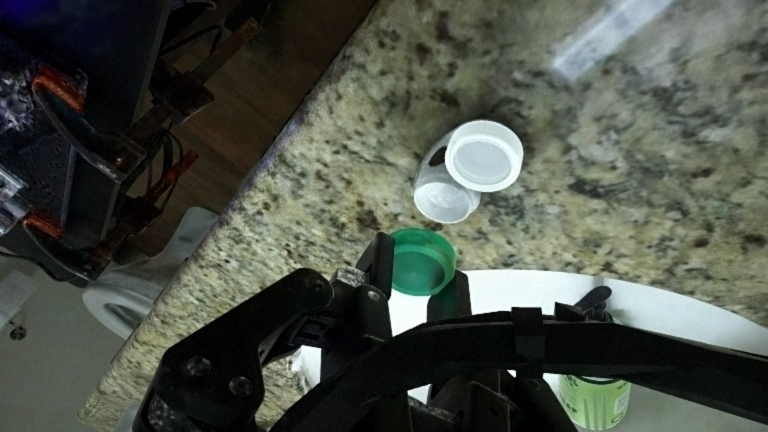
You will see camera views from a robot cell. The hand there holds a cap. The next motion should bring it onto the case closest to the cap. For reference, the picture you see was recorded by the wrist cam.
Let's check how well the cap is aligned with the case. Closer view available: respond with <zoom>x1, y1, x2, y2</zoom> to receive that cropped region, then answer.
<zoom>330, 150, 500, 320</zoom>
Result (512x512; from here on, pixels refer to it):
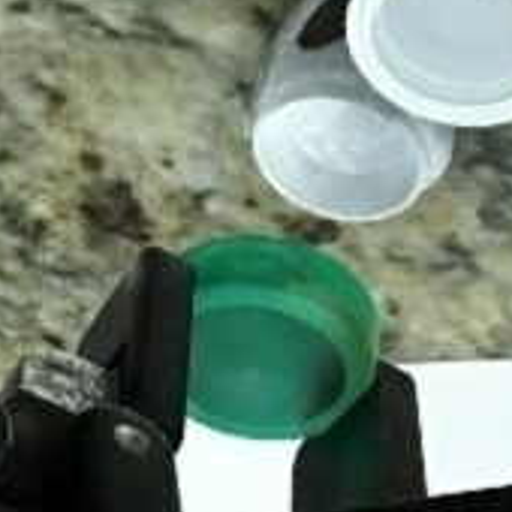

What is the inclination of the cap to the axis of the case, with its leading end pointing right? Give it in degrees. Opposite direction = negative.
-7

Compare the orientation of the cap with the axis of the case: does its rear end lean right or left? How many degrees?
Right, 7°

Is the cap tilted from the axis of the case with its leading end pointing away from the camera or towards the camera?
Away

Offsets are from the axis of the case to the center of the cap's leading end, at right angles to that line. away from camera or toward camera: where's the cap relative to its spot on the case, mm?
toward camera, 5.6 mm

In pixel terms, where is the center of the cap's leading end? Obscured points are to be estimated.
[263, 317]

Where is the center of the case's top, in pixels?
[337, 159]

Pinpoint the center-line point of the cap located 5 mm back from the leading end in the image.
[259, 345]

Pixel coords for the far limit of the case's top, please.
[318, 216]

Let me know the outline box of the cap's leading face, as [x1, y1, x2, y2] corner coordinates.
[150, 233, 380, 393]

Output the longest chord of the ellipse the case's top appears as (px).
177 px

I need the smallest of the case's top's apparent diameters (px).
123 px

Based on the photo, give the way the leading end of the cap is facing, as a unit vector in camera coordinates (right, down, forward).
[0.17, -0.67, 0.72]

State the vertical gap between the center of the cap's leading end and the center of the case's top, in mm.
37.4 mm

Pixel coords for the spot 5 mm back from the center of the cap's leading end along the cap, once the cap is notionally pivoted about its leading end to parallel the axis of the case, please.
[254, 345]

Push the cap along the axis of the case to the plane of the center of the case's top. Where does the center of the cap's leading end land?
[328, 129]
